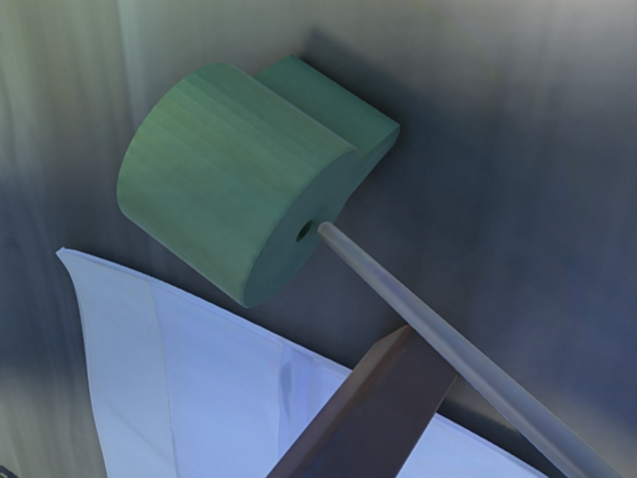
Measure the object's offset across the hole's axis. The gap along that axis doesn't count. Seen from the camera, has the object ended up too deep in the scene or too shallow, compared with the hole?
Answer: Too deep
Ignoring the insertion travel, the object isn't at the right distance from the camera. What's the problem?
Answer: It's too far from the camera.
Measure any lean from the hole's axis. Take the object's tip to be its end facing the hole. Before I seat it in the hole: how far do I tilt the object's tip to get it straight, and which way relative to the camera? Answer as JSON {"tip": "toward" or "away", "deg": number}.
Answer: {"tip": "toward", "deg": 8}
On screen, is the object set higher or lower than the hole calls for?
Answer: higher
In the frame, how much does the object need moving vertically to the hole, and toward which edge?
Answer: 3.1 mm, toward the bottom edge
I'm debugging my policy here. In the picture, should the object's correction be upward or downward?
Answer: Downward
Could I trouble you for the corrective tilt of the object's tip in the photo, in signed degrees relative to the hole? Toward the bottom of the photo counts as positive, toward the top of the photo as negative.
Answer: +6°
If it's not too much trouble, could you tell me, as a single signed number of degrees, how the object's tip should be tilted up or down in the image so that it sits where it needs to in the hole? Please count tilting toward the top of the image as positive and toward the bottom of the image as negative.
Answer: -6°
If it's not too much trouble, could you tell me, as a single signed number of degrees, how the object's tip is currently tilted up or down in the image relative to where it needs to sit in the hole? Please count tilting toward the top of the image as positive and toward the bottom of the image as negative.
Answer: +6°
